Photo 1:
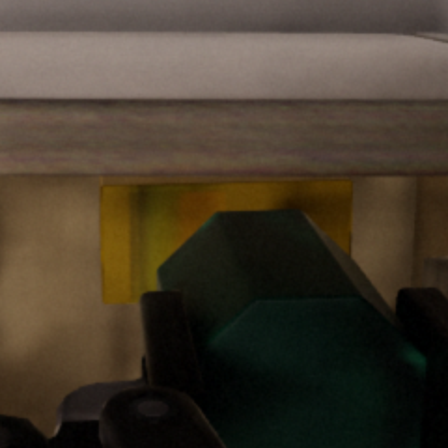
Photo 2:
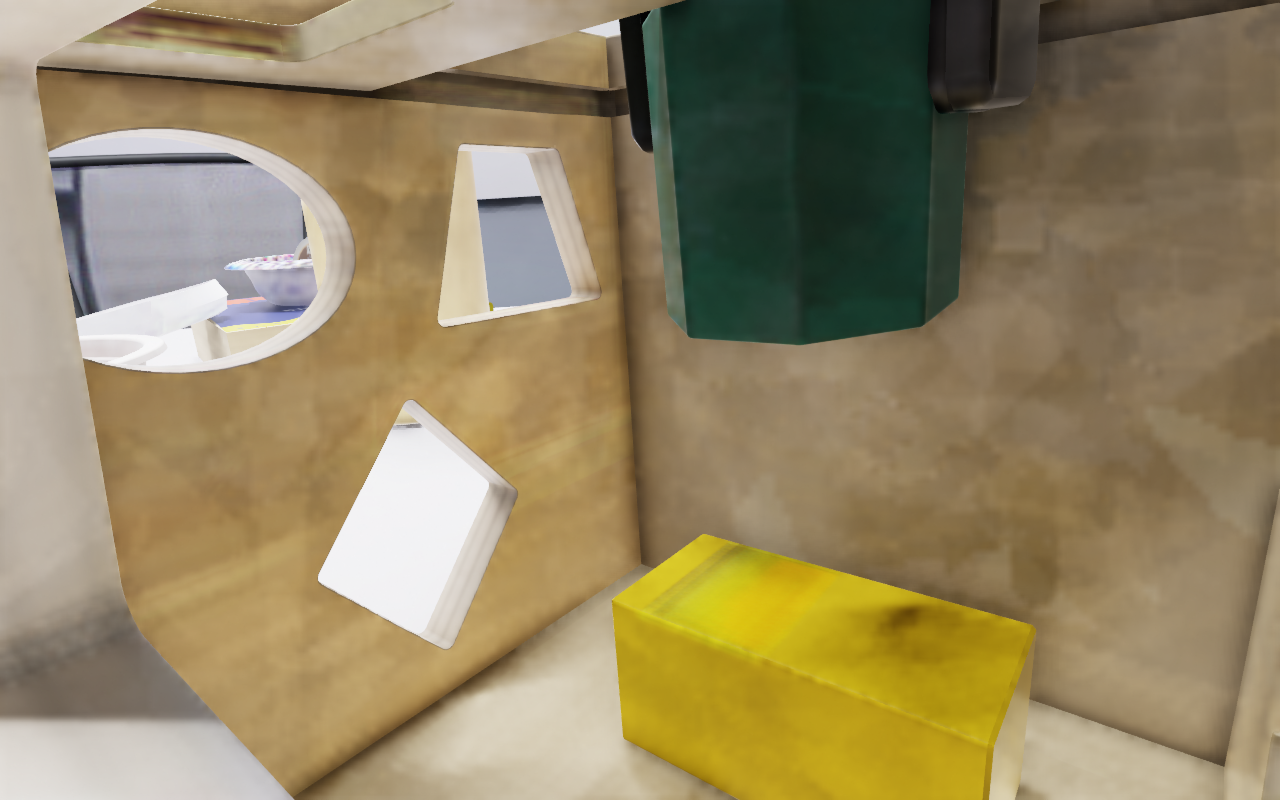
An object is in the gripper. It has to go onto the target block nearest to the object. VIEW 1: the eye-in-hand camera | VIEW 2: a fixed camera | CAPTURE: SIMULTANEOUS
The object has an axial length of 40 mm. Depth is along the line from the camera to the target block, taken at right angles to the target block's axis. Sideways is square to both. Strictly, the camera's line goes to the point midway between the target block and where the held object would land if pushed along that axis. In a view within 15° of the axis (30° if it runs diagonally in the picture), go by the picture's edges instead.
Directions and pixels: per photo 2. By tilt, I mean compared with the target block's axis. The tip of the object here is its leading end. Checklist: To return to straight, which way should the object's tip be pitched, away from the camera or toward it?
The tip should be pitched 4° toward the camera.

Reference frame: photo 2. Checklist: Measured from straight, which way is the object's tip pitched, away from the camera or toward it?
The tip is pitched 4° away from the camera.

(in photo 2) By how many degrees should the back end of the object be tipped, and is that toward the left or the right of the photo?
2°, toward the right.

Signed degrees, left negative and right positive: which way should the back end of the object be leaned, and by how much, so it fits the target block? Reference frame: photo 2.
+2°

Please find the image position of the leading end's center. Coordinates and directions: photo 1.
(255, 303)

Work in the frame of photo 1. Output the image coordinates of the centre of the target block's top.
(227, 242)

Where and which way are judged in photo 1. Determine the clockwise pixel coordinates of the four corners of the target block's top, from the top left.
(99, 184), (354, 179), (351, 299), (101, 305)

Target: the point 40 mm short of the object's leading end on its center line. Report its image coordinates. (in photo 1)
(299, 412)

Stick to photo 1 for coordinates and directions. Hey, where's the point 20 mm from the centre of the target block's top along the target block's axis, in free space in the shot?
(240, 267)

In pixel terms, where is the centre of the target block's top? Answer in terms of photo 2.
(809, 610)

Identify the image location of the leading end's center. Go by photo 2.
(805, 308)

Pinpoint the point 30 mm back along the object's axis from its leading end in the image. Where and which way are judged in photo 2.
(796, 79)

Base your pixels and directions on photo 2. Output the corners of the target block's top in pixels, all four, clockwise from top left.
(607, 598), (702, 530), (1039, 623), (993, 746)

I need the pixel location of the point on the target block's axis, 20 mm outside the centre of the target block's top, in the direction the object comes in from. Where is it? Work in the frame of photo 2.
(810, 493)

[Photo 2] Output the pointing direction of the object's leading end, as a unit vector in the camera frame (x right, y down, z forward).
[0.12, 0.94, 0.33]

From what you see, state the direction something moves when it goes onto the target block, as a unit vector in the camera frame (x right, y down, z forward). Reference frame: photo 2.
[0.06, 0.96, 0.27]

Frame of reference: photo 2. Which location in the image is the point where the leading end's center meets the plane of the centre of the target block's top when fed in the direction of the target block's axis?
(804, 602)

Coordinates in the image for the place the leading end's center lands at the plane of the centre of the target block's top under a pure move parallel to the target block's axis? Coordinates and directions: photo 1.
(220, 236)

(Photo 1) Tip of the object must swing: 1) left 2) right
1
